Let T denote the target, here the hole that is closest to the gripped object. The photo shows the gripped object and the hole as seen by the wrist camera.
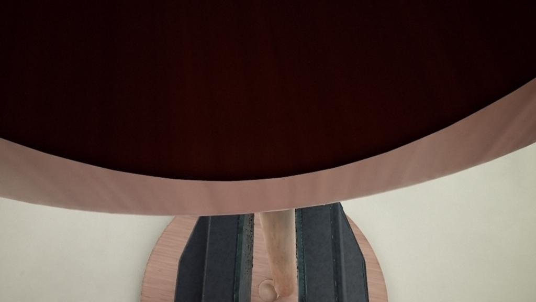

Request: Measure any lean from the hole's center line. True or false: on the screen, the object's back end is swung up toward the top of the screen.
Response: False

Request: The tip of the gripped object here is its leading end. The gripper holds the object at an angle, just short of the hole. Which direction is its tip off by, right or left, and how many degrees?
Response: Right, 12 degrees

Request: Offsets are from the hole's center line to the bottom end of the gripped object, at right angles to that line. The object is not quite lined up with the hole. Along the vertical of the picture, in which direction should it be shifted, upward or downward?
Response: Downward

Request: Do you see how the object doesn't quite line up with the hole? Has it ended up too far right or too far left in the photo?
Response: It's ended up too far right.

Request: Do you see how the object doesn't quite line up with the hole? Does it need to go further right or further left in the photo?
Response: It needs to go further left.
